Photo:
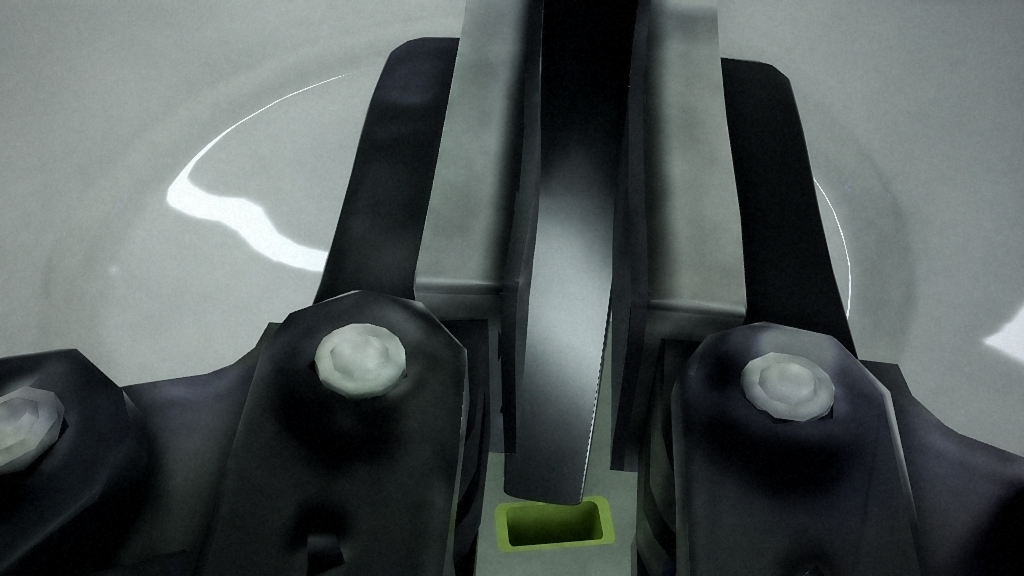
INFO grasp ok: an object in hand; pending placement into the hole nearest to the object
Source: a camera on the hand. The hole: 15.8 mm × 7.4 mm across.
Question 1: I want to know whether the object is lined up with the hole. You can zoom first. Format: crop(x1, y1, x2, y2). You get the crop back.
crop(340, 116, 800, 576)
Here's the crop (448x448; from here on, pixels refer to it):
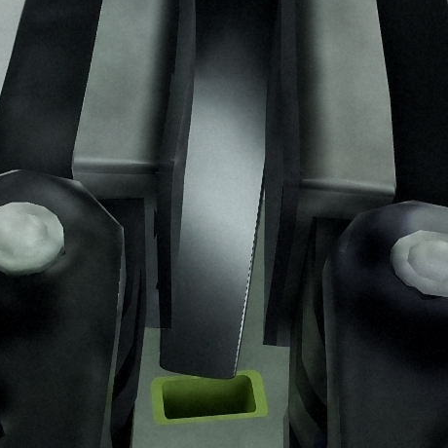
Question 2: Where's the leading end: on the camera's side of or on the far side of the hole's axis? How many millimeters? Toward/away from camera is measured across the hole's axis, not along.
Camera's side, 9.5 mm
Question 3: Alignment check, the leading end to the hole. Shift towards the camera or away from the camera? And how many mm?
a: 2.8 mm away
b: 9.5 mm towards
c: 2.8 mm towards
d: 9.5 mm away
d
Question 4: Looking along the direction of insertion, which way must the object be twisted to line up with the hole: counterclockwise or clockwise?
counterclockwise
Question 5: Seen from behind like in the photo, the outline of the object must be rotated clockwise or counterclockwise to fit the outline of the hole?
counterclockwise
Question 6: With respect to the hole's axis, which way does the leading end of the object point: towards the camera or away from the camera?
Towards
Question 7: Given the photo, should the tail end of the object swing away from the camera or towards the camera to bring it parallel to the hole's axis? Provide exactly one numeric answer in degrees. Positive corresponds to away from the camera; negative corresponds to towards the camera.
-4
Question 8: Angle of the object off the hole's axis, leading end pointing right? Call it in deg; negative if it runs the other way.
-1
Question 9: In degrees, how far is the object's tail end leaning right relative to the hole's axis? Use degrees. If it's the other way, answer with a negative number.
1
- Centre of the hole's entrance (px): [208, 396]
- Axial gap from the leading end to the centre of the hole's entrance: 23.7 mm
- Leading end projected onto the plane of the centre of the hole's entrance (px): [192, 446]
